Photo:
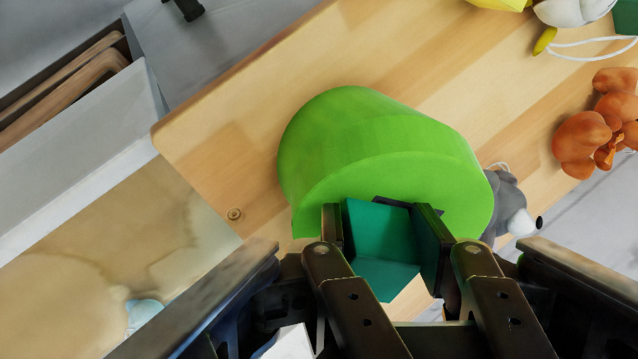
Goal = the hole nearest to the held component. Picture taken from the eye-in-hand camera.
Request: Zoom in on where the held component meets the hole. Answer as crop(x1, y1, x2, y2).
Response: crop(200, 99, 460, 359)
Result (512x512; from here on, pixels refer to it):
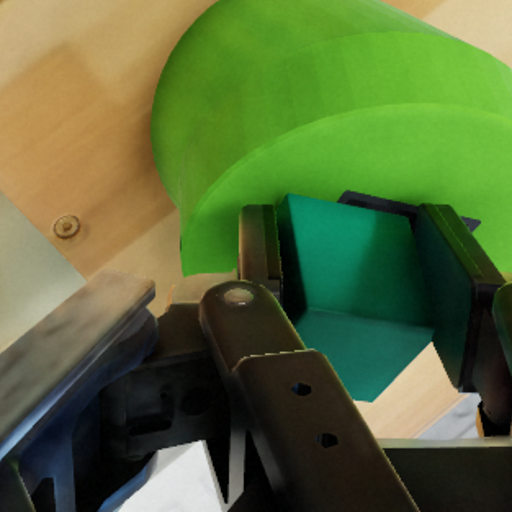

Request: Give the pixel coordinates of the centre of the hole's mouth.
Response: (377, 253)

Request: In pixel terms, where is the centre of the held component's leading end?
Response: (319, 245)

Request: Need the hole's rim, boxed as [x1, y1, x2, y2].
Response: [291, 198, 469, 300]

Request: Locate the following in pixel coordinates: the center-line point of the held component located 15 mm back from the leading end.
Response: (331, 301)

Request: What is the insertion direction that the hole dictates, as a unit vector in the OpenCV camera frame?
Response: [-0.06, -0.71, 0.70]

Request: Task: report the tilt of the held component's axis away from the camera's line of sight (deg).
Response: 52°

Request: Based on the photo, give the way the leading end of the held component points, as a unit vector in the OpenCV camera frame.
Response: [-0.08, -0.70, 0.70]

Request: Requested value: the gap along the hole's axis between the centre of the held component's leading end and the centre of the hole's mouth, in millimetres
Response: 1.6 mm

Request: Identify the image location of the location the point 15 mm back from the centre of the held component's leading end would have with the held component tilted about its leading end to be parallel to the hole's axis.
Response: (329, 301)

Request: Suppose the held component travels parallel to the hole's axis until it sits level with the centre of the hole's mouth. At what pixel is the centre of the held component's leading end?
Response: (318, 239)

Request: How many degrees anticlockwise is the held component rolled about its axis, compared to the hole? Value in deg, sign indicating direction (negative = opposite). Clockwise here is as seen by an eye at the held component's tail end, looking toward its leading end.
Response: 0

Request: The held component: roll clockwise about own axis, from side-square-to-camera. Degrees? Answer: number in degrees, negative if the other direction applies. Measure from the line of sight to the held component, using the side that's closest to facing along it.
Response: 32

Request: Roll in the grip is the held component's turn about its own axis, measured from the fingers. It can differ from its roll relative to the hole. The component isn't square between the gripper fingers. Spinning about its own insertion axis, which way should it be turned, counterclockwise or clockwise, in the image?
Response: counterclockwise

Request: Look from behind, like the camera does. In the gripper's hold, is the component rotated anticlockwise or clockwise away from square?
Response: It's rotated clockwise by 18 degrees.

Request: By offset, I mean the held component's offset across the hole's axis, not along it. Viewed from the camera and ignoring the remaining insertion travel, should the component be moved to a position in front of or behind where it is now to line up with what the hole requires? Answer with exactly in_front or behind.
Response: behind
